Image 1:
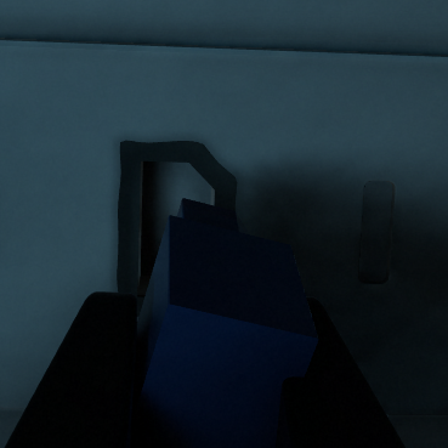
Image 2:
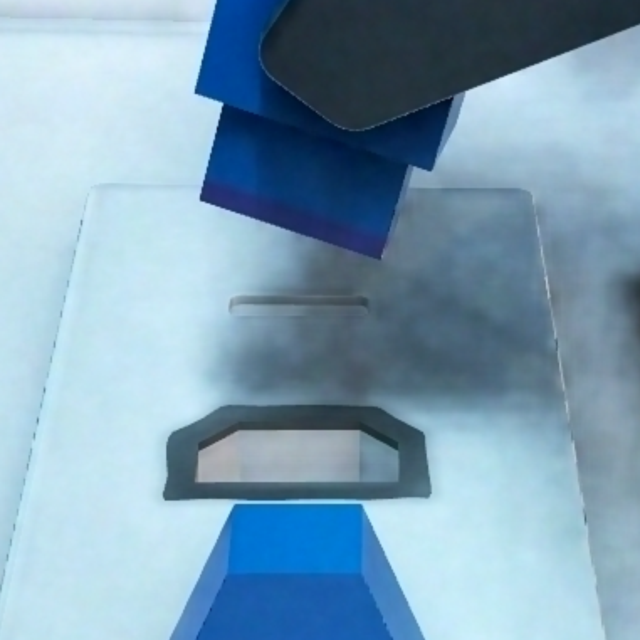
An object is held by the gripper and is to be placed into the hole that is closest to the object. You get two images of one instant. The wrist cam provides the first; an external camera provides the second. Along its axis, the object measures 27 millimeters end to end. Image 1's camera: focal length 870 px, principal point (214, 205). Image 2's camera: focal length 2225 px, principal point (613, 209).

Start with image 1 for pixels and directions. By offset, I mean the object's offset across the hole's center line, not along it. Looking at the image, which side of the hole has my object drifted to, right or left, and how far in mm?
Right, 2 mm
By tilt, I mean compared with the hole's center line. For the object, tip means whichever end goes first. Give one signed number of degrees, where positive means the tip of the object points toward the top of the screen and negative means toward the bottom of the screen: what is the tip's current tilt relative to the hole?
13
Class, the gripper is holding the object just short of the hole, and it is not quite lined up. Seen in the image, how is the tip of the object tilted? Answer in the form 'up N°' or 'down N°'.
up 13°
